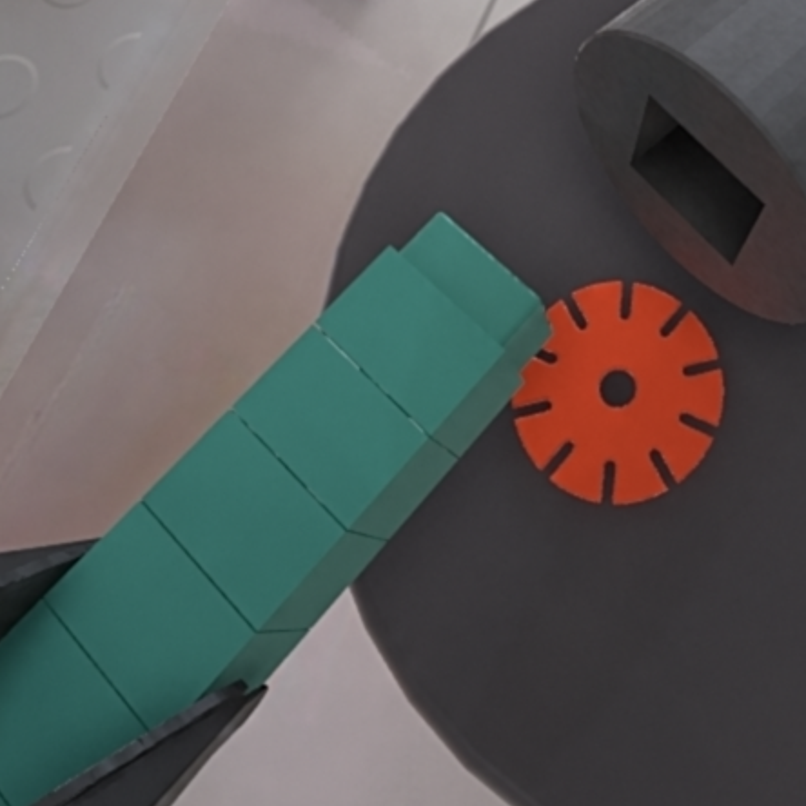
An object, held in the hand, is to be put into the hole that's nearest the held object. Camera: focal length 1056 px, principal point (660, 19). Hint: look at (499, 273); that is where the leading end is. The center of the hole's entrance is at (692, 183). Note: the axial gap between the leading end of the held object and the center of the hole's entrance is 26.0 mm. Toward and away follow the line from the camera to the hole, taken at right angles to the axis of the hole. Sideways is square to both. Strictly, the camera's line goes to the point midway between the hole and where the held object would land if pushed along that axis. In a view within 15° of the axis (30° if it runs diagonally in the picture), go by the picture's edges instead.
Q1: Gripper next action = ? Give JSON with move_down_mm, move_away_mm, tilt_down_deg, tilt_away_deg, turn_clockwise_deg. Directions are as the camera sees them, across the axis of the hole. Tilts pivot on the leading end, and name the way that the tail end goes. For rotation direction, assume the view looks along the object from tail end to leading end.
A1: {"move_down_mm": 7.7, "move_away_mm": -10.4, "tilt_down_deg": -8, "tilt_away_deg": -8, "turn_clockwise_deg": 3}
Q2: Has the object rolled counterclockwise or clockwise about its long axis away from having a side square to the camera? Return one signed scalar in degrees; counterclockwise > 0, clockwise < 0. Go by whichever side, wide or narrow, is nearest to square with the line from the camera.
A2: +17
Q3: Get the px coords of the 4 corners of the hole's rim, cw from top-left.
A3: (649, 93), (765, 204), (732, 266), (629, 165)
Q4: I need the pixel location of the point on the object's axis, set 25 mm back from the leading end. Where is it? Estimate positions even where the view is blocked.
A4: (362, 422)
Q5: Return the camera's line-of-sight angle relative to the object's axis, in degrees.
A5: 84
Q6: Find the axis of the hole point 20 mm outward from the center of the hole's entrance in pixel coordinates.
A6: (586, 275)
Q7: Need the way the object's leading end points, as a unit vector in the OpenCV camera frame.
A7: [0.64, -0.67, 0.37]
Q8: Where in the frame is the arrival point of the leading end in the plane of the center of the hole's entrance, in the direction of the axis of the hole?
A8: (634, 160)
